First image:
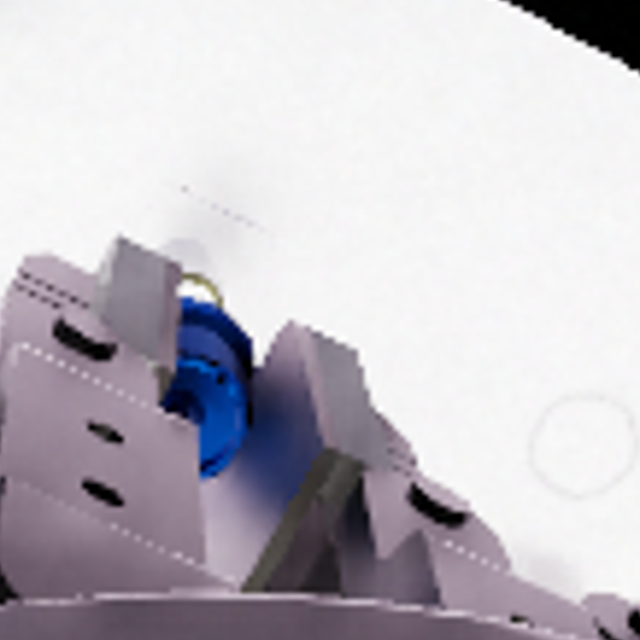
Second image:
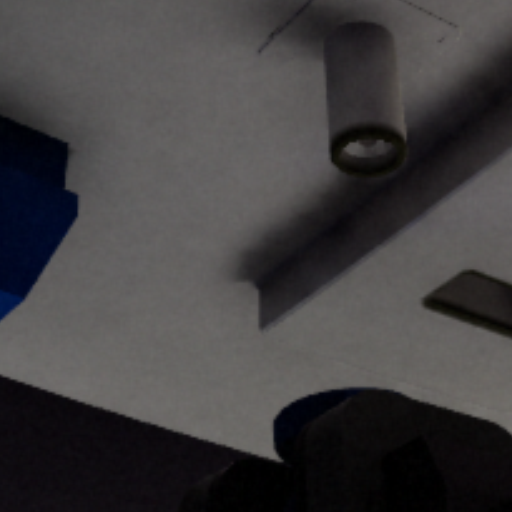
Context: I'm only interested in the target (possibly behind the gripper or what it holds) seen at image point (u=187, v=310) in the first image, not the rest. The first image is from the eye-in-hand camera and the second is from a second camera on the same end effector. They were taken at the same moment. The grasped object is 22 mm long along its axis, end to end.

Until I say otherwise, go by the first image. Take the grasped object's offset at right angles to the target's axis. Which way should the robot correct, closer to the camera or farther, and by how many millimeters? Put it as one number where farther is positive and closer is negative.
+3.6 mm

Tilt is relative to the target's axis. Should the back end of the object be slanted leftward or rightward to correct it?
It should be slanted rightward.

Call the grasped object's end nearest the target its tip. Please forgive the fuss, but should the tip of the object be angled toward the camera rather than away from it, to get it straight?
No

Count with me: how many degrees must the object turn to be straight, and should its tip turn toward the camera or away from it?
3 degrees, away from the camera.

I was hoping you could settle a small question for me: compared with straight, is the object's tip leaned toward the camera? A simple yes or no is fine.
Yes
